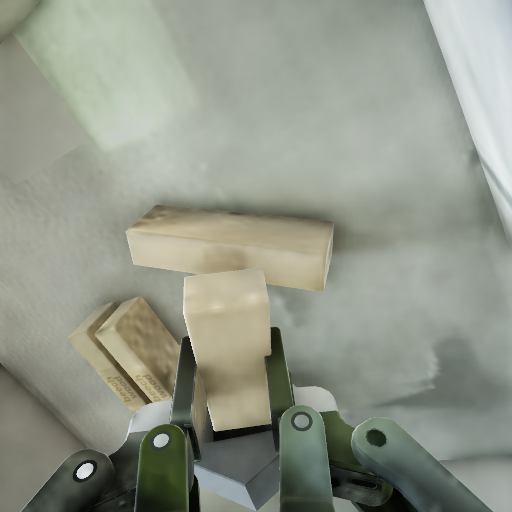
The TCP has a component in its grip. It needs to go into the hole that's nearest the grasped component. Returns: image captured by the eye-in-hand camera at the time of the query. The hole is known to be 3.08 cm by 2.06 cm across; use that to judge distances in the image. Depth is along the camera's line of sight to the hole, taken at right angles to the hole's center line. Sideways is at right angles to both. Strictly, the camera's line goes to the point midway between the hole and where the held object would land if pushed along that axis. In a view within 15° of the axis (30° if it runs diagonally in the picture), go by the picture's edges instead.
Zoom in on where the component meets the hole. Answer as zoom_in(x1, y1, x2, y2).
zoom_in(130, 250, 350, 470)
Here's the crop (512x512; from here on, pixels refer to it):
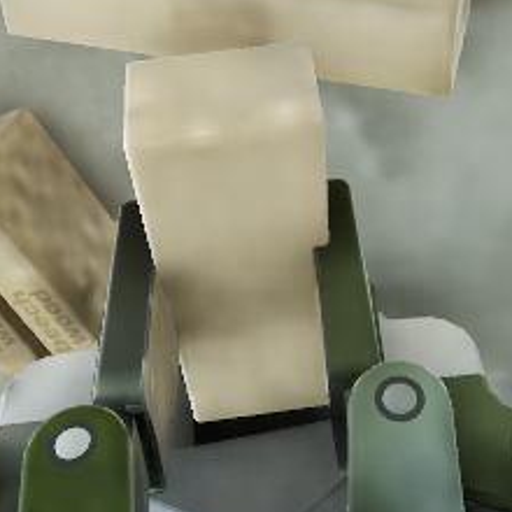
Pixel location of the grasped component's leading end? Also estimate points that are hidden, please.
[261, 374]
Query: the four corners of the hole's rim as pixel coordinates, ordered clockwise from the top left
[168, 343], [324, 313], [342, 417], [170, 451]
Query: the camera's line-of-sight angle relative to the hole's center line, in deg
29
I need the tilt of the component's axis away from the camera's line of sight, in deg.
27
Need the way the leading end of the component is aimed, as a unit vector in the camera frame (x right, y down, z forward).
[0.07, 0.74, 0.67]
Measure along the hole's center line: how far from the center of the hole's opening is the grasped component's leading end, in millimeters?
2 mm
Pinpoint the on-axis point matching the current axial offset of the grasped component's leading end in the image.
[248, 373]
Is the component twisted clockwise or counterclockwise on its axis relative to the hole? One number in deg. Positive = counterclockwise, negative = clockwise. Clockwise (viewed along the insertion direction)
-1
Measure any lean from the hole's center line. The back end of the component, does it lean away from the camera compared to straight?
No
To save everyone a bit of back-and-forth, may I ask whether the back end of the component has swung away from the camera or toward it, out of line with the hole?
Toward
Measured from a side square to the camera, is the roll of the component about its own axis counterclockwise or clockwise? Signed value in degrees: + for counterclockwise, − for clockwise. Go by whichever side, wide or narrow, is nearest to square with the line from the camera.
-6
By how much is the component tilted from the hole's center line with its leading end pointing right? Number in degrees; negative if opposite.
-4
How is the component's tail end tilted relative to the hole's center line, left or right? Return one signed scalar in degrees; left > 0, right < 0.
-4
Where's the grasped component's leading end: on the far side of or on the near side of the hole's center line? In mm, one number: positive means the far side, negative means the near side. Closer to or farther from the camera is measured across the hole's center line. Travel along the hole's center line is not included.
-1
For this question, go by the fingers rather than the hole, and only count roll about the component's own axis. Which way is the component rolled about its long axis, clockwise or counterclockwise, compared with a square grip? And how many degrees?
2° counterclockwise
